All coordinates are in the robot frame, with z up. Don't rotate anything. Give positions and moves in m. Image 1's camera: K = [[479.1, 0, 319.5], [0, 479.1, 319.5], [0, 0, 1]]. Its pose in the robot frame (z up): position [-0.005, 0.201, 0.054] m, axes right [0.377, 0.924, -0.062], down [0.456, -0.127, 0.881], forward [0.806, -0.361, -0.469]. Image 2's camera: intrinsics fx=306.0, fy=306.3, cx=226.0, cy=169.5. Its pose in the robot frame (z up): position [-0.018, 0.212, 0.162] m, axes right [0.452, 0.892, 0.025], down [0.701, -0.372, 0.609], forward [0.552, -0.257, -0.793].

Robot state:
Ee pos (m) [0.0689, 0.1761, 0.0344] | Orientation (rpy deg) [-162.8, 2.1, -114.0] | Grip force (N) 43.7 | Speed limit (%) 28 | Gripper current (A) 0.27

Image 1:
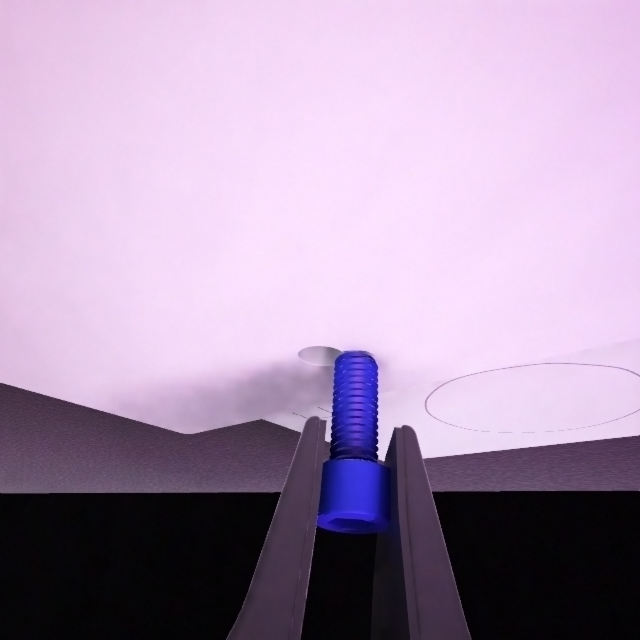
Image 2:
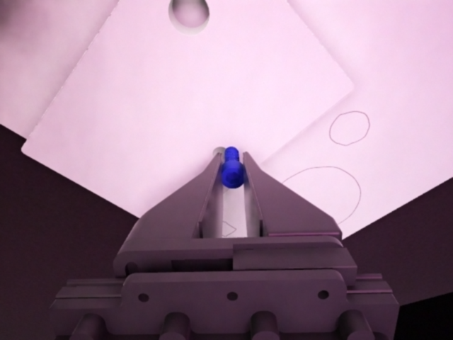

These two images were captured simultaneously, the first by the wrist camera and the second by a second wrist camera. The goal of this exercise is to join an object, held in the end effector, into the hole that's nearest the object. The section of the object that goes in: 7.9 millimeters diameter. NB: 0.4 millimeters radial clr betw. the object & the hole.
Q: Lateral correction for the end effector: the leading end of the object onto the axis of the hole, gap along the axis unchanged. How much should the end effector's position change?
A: [-0.0017, -0.0062, 0.0000]
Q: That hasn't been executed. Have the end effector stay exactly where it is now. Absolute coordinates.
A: [0.0689, 0.1761, 0.0344]
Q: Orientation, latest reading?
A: [-162.8, 2.1, -114.0]
